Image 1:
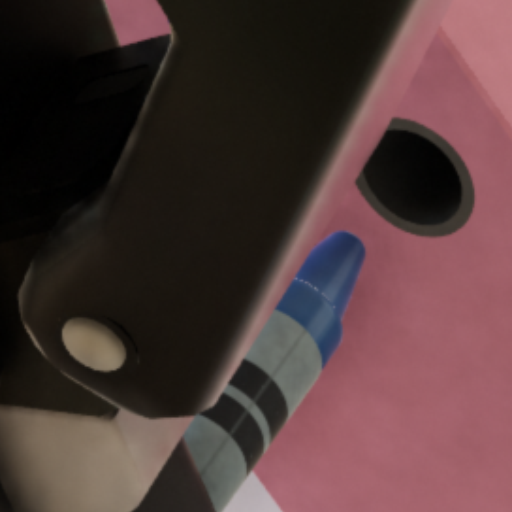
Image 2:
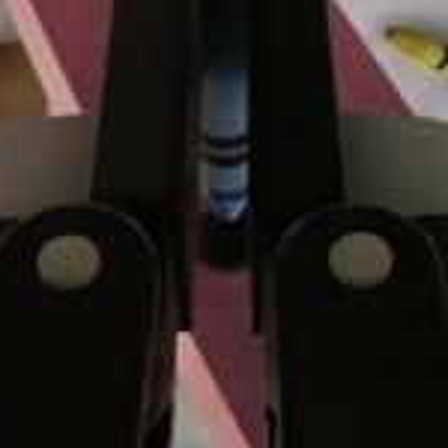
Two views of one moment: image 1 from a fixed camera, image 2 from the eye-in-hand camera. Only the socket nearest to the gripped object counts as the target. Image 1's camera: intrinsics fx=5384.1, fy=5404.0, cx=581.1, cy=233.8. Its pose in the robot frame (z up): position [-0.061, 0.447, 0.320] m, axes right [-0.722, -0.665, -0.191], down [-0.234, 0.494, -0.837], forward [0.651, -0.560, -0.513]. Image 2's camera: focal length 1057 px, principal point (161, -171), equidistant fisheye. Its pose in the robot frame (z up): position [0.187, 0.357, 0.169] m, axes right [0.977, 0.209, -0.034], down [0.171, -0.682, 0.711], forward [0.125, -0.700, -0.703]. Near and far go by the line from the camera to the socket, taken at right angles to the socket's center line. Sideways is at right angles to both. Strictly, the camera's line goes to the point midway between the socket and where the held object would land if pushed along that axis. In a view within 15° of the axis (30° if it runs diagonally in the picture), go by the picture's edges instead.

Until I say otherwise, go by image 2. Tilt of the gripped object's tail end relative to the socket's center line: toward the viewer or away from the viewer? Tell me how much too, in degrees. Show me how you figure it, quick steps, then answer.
Leading end at (228, 213)
30 mm back along its center line: (224, 86)
If it were straight, that would be at (225, 107)
The difference has a component of 21.0 px away from the viewer
At about 7.52 px/mm, that's 21.0 / 7.52 = 2.8 mm
Its tail end leans asin(2.8 / 30) = 5° that way, so its leading end points toward the viewer
Answer: away, 5°
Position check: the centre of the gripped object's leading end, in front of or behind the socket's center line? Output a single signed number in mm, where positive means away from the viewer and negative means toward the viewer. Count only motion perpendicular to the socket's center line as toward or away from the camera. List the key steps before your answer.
Image 2: leading end at (228, 213), socket at (227, 238)
Image 1: leading end at (352, 240), socket at (411, 177)
Let g be the gap along the axis, d the offset away from image 2's camera, and s the offset to the right in image 2
s ≈ 0.2 mm
In image 2 it looks 3.4 mm out along the axis: 0.38 g + 0.92 d = 3.4
In image 1 it looks 6.7 mm out along the axis: 0.71 g + 0.48 d + 0.52 s = 6.7
Solving: g = 9.4 mm, d = -0.2 mm
Answer: -0.2
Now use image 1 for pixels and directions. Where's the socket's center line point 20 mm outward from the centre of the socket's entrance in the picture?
(289, 318)
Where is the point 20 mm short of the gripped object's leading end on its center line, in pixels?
(232, 405)
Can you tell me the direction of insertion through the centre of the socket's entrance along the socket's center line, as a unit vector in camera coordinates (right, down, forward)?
[0.44, -0.54, 0.72]
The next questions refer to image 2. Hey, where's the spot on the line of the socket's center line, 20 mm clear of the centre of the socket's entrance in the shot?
(226, 179)
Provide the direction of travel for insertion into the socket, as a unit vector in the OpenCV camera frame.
[0.07, 0.70, 0.71]
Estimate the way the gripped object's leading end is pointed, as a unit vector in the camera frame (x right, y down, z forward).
[0.06, 0.77, 0.64]
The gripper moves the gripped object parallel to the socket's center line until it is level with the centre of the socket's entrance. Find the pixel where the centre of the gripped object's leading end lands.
(229, 239)
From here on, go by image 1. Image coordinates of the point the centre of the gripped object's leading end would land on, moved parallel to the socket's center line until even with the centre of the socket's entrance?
(409, 175)
